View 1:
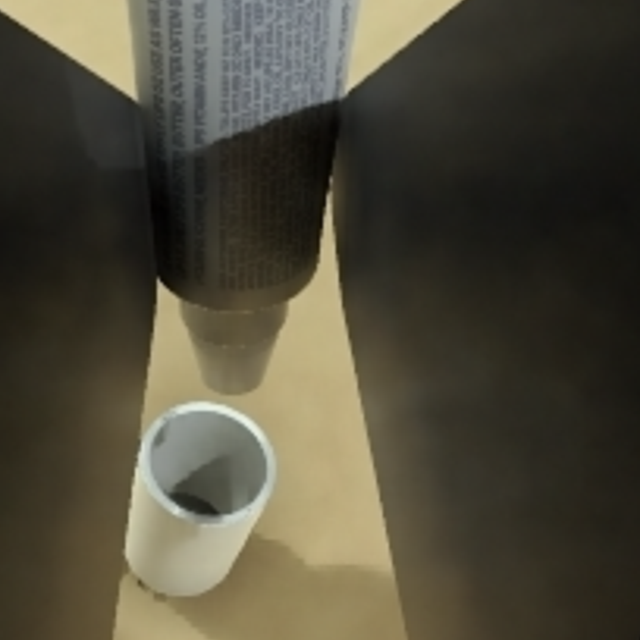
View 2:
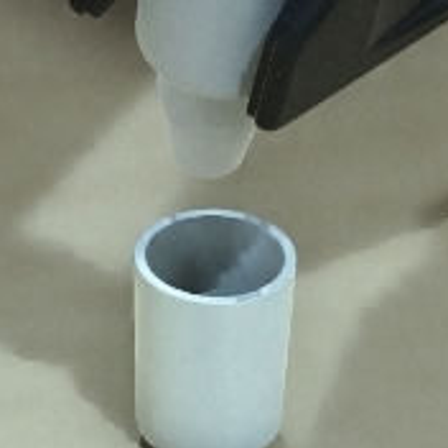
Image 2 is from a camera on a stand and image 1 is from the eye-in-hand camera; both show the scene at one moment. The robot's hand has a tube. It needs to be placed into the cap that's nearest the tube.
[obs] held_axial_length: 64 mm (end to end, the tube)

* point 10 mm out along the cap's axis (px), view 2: (217, 165)
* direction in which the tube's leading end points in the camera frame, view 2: [-0.09, 0.61, 0.78]
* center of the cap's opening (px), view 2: (215, 256)

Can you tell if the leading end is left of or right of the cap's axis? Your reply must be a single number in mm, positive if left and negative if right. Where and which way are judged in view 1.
0.9

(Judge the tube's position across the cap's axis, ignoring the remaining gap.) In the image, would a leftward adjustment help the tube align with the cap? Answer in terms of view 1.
No
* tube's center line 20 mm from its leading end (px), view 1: (237, 221)
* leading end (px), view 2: (205, 154)
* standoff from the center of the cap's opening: 12.7 mm
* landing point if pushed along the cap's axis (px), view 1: (207, 440)
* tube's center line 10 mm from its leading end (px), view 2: (215, 79)
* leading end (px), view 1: (232, 374)
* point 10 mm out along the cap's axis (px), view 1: (228, 410)
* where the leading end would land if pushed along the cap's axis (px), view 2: (201, 270)
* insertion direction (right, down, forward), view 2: [-0.02, 0.78, 0.62]

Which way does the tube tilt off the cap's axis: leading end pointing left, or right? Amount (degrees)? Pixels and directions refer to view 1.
12.9 degrees right

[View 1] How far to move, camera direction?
2.4 mm toward the camera.
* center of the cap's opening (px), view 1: (208, 461)

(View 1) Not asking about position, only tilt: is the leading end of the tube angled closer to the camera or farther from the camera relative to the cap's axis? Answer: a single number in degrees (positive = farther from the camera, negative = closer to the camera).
-5.5
